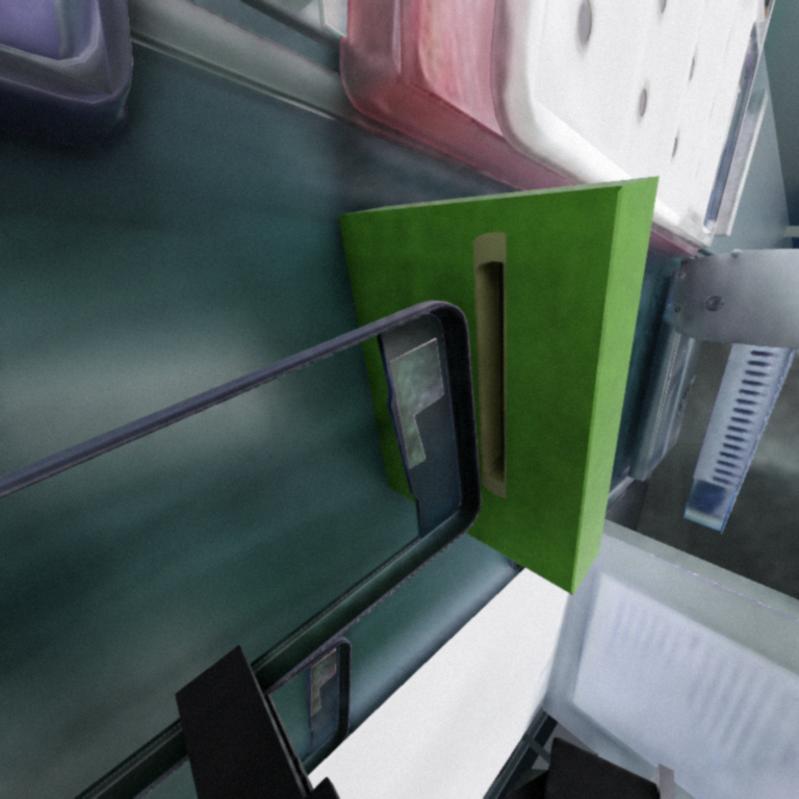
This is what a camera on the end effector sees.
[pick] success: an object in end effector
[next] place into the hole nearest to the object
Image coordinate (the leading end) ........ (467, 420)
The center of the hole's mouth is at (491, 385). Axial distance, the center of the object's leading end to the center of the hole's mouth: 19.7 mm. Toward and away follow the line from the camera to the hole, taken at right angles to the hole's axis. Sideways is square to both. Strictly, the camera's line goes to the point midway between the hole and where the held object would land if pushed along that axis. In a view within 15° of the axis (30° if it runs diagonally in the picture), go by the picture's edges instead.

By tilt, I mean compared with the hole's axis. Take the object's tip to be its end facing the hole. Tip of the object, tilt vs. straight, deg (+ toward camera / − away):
9°
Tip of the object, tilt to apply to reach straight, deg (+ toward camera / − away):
-9°
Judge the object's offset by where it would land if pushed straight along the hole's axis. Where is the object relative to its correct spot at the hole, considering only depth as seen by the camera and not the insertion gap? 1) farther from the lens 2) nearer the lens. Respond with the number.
2
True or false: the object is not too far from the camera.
True
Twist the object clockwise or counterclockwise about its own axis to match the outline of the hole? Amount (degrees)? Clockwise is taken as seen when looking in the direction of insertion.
1° counterclockwise
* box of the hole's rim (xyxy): [476, 261, 504, 483]
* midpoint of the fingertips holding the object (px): (222, 685)
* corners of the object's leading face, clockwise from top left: (446, 304), (468, 309), (483, 509), (466, 496)
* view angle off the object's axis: 56°
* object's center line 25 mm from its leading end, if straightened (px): (409, 464)
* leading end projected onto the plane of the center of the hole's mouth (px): (503, 392)
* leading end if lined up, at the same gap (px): (455, 411)
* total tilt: 9°
